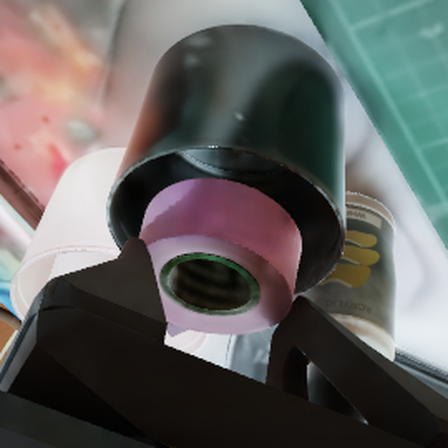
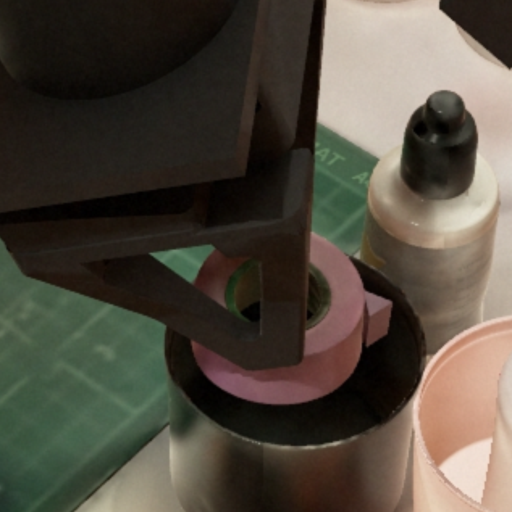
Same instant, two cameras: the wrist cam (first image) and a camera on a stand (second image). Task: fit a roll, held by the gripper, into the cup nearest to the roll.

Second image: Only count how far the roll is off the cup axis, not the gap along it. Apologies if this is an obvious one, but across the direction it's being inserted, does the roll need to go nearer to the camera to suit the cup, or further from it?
further
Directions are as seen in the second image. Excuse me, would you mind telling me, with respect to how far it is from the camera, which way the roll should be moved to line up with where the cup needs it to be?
Farther from the camera
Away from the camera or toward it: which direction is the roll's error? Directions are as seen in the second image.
Toward the camera.
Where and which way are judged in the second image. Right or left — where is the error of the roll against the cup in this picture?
Left
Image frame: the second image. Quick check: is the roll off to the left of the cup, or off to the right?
It's off to the left.
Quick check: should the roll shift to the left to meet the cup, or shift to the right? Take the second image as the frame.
It should shift to the right.
